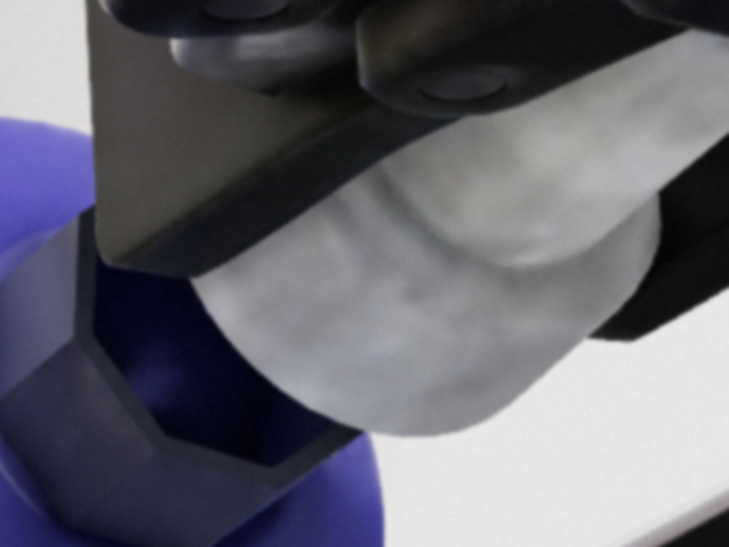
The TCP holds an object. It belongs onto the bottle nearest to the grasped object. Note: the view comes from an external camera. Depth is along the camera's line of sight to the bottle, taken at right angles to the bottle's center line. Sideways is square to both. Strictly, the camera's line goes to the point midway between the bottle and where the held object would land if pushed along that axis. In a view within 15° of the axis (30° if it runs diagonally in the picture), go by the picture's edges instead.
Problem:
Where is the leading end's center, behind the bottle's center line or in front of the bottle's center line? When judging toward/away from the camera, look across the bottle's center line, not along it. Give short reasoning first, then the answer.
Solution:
Leading end at (360, 233), bottle at (224, 321)
Gap along the axis ≈ 9.5 mm
Pushed straight on, it lands at (285, 294)
Its miss has a component of 64.0 px away from the viewer
Scale that way ≈ 11.74 px/mm
Offset = 64.0 / 11.74 = 5.5 mm
Final answer: Behind

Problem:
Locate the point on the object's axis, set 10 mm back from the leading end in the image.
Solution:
(440, 166)

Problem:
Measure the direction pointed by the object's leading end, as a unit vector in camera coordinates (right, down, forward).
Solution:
[-0.51, 0.41, 0.76]

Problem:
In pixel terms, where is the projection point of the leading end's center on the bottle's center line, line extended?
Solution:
(299, 260)
